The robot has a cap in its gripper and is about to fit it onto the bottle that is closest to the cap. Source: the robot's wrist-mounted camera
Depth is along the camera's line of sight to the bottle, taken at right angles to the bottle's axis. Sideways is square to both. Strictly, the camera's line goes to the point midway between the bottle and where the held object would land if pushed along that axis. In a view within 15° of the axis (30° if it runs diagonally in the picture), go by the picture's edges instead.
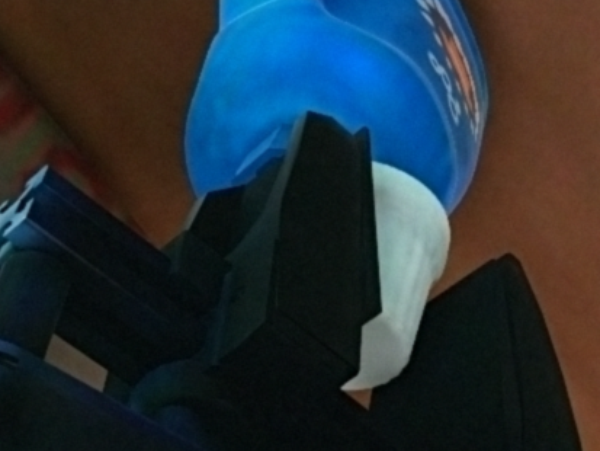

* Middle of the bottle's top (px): [293, 209]
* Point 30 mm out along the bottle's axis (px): [255, 291]
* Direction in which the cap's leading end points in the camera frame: [0.15, -0.69, 0.71]
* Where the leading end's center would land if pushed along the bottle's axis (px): [368, 207]
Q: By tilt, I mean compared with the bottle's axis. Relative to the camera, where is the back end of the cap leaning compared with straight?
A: Away from the camera
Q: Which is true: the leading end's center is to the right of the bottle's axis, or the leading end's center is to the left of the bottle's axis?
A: Right
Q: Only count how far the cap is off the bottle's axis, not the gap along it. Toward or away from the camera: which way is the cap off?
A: Toward the camera
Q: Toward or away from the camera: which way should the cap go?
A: Away from the camera
